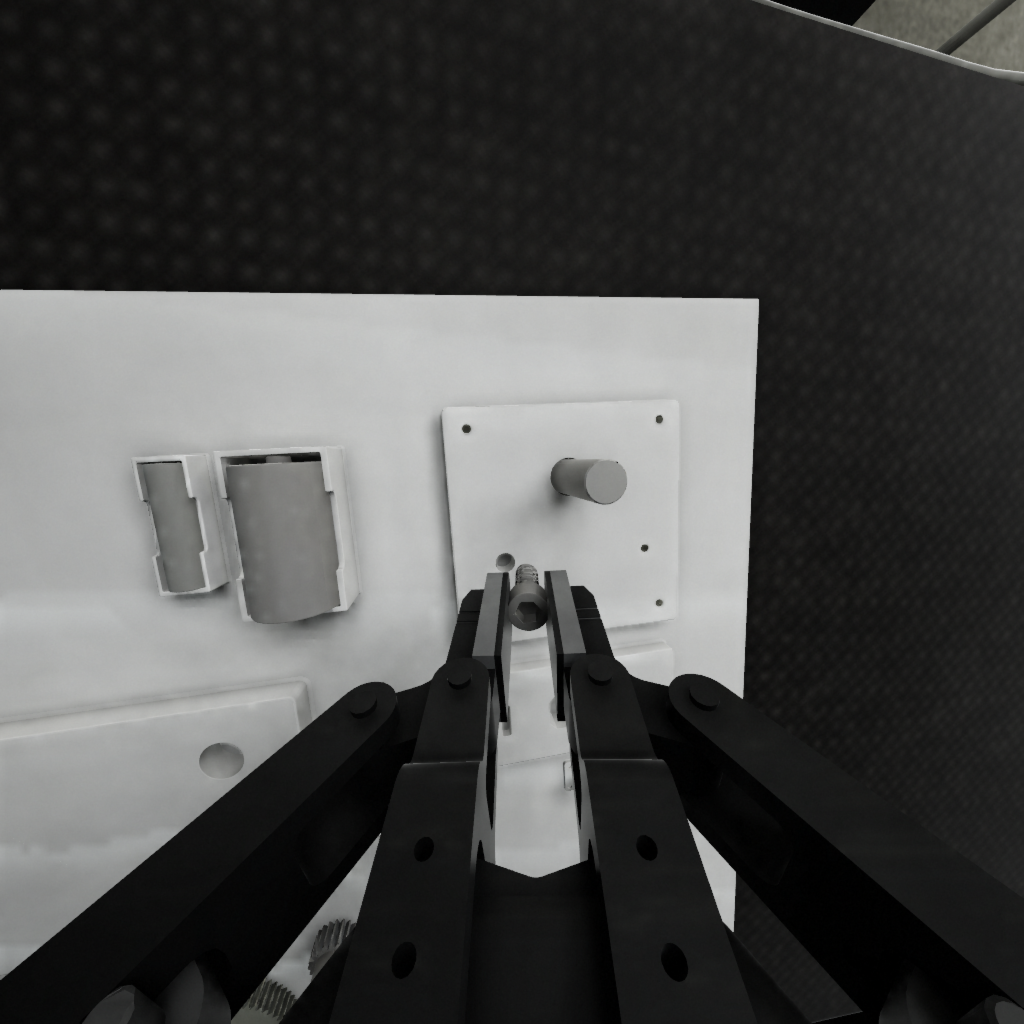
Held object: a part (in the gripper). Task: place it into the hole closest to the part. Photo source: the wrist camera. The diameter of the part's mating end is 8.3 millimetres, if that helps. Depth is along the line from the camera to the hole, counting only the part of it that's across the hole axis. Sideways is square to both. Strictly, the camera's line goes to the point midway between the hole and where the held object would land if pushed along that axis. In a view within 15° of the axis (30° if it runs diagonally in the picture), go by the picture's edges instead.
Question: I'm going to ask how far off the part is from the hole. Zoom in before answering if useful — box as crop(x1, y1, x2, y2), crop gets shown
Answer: crop(460, 500, 570, 610)
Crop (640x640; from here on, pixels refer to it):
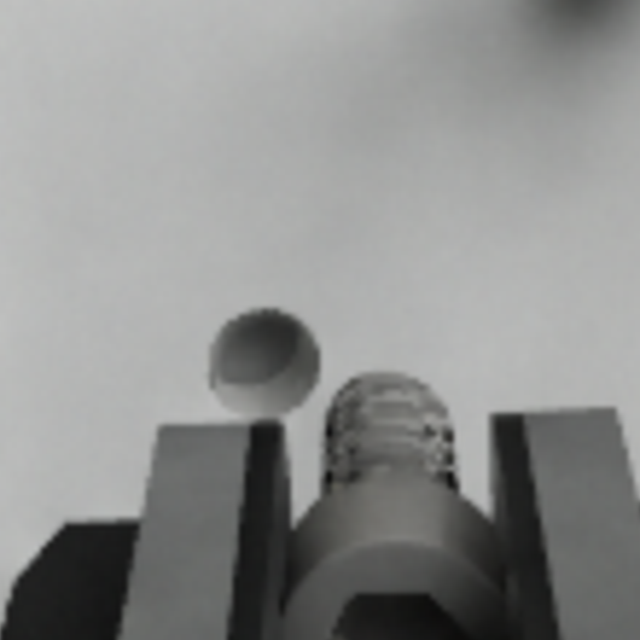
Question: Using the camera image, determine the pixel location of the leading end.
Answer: [387, 429]
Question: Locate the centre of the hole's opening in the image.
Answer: [263, 366]
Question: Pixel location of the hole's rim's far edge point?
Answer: [291, 412]
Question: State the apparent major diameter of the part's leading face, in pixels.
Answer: 129
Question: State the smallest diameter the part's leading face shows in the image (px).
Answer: 118
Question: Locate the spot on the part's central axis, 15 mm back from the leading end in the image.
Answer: [392, 535]
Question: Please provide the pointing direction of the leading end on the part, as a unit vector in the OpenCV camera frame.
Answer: [0.02, -0.24, 0.97]
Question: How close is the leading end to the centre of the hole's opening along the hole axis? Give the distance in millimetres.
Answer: 31.4 mm
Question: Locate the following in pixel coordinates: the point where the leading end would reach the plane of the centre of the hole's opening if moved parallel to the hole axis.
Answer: [307, 308]
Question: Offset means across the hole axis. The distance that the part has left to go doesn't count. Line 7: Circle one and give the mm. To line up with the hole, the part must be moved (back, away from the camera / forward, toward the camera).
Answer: Back, away from the camera, 2.2 mm
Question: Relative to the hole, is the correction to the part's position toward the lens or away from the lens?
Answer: Away from the lens
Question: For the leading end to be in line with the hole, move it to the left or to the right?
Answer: Left
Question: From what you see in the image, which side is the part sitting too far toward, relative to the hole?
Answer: The right
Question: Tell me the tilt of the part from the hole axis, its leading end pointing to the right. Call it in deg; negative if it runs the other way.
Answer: 12
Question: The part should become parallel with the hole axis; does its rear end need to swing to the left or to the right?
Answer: Right
